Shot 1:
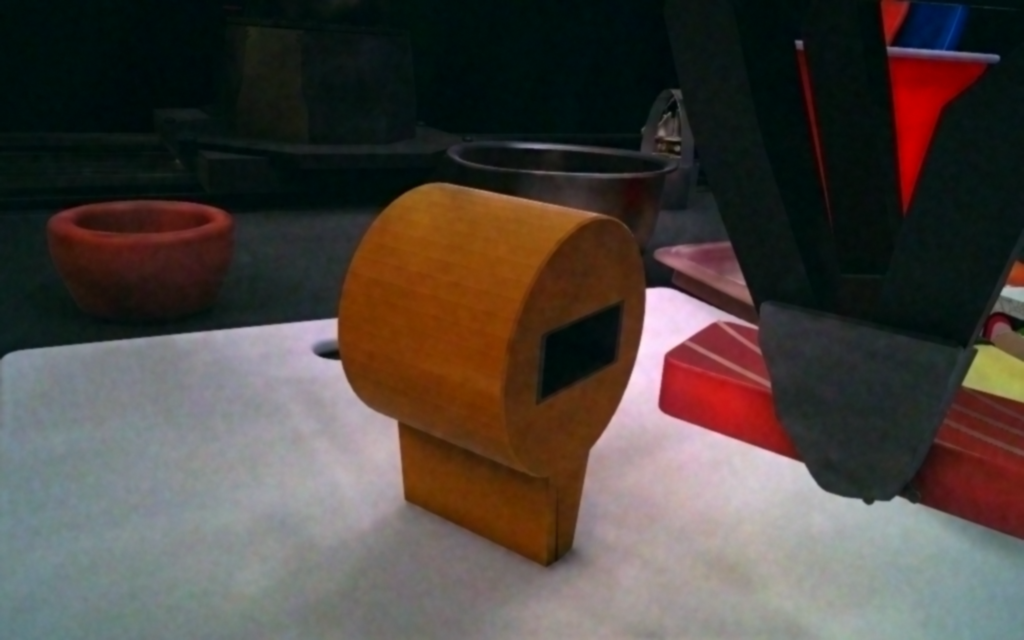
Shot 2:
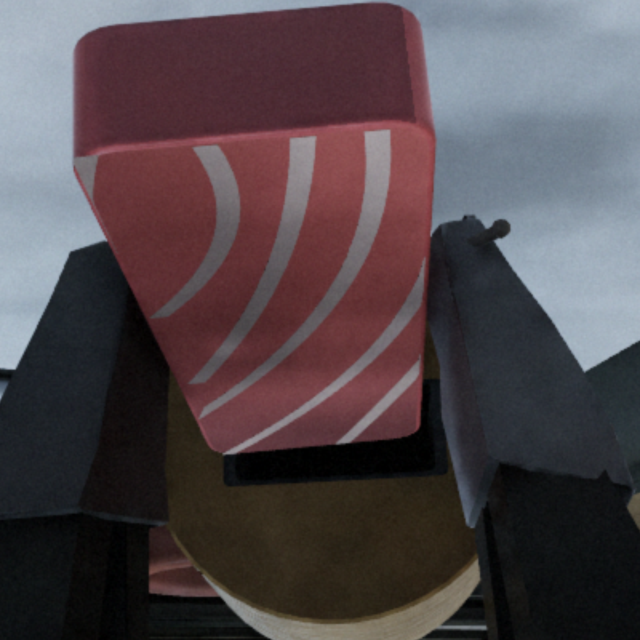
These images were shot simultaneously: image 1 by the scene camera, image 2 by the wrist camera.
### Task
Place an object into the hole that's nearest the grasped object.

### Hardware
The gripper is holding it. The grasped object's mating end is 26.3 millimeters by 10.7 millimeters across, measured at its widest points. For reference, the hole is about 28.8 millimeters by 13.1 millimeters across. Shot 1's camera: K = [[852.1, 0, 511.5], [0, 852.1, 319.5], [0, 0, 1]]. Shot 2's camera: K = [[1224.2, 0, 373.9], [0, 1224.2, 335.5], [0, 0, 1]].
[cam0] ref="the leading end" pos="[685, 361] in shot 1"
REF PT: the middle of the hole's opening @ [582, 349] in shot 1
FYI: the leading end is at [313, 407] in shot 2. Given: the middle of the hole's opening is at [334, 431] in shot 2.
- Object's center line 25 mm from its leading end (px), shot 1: [816, 402]
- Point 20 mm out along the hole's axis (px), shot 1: [672, 376]
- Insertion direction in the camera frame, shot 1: [-0.81, -0.24, 0.54]
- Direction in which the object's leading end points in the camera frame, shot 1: [-0.81, -0.26, 0.53]
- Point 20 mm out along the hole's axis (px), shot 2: [326, 388]
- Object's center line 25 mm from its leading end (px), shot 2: [298, 334]
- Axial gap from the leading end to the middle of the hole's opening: 21.6 mm
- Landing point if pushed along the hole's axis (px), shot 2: [323, 452]
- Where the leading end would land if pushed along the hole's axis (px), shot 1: [588, 333]
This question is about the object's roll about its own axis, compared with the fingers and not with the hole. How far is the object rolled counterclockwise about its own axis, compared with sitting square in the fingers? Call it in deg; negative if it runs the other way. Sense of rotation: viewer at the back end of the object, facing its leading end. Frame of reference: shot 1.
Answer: +2
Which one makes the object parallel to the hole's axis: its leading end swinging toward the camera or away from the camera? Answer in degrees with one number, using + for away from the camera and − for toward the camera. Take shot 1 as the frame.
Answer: 0
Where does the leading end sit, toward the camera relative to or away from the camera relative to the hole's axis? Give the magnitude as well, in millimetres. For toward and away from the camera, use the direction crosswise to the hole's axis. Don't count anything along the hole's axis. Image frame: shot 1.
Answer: 0.4 mm away
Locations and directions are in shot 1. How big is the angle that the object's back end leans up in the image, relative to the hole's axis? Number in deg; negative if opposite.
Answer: -1
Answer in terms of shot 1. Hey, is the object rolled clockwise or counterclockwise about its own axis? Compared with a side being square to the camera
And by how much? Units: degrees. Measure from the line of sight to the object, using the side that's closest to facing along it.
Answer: 25 degrees counterclockwise
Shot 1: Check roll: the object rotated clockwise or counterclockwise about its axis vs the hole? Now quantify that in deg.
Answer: 3 degrees counterclockwise
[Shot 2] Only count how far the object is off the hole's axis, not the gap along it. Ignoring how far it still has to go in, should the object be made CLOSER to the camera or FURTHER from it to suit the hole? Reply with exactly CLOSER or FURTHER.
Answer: FURTHER
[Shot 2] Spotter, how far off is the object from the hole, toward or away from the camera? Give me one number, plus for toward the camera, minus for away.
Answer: +2.8 mm
